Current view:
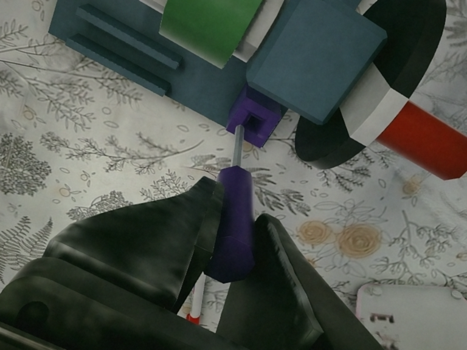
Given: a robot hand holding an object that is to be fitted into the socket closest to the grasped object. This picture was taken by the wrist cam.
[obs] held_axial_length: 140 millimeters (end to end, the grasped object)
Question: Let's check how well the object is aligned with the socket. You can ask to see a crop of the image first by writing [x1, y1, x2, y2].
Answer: [180, 80, 280, 180]
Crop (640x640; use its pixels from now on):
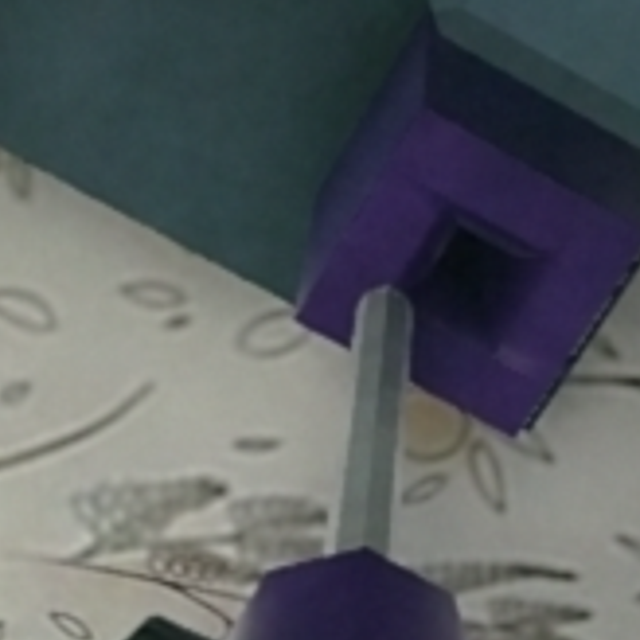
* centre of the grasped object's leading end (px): (385, 307)
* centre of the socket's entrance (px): (470, 279)
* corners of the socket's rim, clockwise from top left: (450, 205), (549, 260), (490, 350), (392, 297)
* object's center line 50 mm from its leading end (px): (367, 483)
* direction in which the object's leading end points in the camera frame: [0.04, -0.39, 0.92]
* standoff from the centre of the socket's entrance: 5.0 mm
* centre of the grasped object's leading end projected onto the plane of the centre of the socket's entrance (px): (387, 287)

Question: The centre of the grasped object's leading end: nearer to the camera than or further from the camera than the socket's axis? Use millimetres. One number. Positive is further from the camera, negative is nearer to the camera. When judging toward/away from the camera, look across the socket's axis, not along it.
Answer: 1.4

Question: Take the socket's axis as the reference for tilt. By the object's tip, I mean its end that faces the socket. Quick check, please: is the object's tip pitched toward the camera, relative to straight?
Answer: No
